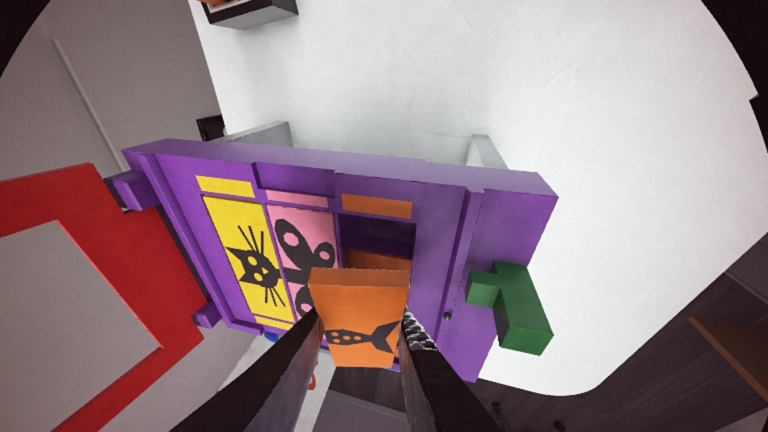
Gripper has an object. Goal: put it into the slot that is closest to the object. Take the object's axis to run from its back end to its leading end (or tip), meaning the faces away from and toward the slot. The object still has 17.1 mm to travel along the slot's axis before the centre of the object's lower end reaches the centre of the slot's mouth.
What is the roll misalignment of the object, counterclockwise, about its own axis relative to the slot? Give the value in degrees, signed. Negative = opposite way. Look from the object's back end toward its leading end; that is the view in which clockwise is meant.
-3

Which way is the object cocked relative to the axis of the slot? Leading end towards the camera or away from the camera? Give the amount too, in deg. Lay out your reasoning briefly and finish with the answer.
Leading end at (362, 323)
10 mm back along its center line: (361, 345)
If it were straight, that would be at (356, 342)
The difference has a component of 1.8 px away from the camera
At about 1.19 px/mm, that's 1.8 / 1.19 = 1.5 mm
Its back end leans asin(1.5 / 10) = 9° that way, so its leading end points towards the camera
Answer: towards, 9°

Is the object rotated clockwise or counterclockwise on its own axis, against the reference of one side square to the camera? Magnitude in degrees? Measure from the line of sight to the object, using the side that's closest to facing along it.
counterclockwise, 3°

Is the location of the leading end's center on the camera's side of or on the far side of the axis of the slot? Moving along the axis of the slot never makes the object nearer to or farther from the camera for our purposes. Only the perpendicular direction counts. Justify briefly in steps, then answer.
Leading end at (362, 323), slot at (375, 292)
Gap along the axis ≈ 17.1 mm
Pushed straight in, it lands at (372, 295)
Its miss has a component of 3.8 px away from the camera
Scale that way ≈ 1.22 px/mm
Offset = 3.8 / 1.22 = 3.1 mm
Answer: far side

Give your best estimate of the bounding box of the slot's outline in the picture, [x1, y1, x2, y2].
[337, 212, 417, 349]

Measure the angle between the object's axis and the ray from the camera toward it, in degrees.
68°

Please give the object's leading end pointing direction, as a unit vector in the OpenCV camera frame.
[0.01, -0.69, 0.73]
